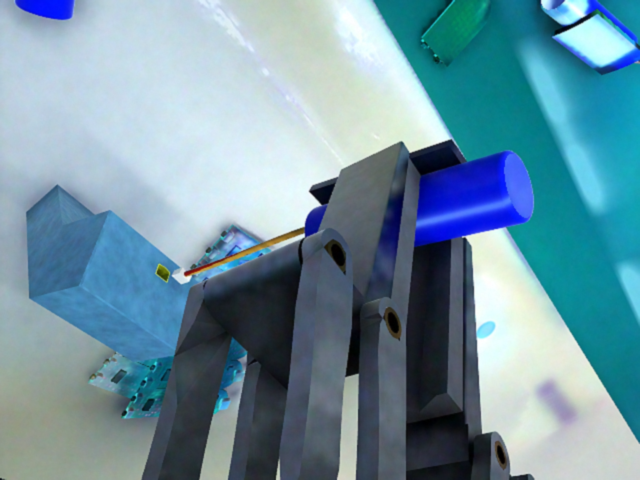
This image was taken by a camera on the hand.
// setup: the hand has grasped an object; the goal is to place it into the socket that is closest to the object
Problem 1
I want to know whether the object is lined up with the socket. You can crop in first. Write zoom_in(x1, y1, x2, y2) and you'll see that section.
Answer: zoom_in(130, 240, 250, 360)
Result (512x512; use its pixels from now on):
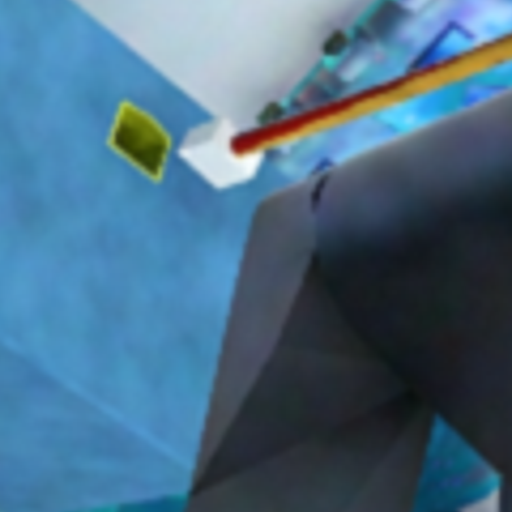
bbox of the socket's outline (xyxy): [113, 107, 166, 175]
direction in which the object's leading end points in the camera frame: [-0.75, 0.19, 0.63]
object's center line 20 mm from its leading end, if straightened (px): [369, 117]

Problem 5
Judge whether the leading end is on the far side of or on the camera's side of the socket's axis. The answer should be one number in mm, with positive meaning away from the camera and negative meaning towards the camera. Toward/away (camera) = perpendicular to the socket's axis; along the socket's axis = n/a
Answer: +1.7

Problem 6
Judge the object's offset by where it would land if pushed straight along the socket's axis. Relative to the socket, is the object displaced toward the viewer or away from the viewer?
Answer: Away from the viewer

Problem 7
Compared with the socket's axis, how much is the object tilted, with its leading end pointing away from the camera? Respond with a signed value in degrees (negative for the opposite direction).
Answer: +12
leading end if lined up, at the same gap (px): [185, 128]

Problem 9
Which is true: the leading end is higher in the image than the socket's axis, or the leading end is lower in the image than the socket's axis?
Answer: lower

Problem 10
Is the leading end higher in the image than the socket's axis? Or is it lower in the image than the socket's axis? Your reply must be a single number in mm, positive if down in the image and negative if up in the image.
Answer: +3.1
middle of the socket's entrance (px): [141, 139]
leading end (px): [204, 157]
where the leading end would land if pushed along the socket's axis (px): [160, 167]

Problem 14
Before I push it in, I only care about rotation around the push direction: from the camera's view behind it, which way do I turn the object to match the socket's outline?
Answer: Counterclockwise
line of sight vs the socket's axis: 48°
